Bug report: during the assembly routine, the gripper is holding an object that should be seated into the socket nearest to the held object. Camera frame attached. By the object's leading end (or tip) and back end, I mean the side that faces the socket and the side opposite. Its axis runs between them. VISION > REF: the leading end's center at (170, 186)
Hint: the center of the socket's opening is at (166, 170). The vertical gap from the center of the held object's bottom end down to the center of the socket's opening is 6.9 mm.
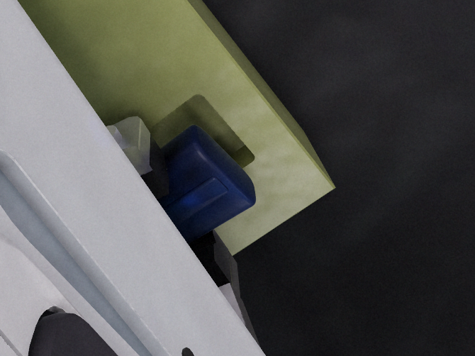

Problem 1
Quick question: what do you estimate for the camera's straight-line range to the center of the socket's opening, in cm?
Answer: 22.6 cm

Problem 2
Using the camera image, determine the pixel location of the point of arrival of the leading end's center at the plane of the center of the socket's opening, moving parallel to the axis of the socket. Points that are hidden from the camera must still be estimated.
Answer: (166, 171)

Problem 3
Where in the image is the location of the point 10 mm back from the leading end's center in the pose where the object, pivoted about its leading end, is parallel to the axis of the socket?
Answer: (178, 209)

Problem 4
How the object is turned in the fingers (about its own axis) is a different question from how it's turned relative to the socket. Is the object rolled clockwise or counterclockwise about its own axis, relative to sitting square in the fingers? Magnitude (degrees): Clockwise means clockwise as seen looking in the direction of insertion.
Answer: counterclockwise, 13°

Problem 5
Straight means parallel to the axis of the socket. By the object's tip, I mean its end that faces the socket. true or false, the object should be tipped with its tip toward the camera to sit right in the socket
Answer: true

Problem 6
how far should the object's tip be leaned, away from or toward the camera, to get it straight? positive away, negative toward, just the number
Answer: -5°

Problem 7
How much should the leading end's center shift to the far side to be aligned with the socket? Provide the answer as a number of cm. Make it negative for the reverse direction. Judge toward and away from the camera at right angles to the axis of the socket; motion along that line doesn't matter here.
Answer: -0.01

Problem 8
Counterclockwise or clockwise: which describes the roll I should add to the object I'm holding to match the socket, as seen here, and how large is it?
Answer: Clockwise, 6°.

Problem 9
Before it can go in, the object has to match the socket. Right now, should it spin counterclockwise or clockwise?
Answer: clockwise

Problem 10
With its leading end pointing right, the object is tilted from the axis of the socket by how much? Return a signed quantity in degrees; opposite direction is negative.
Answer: +13

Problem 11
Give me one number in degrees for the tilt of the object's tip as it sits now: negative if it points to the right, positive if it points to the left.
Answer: -13°
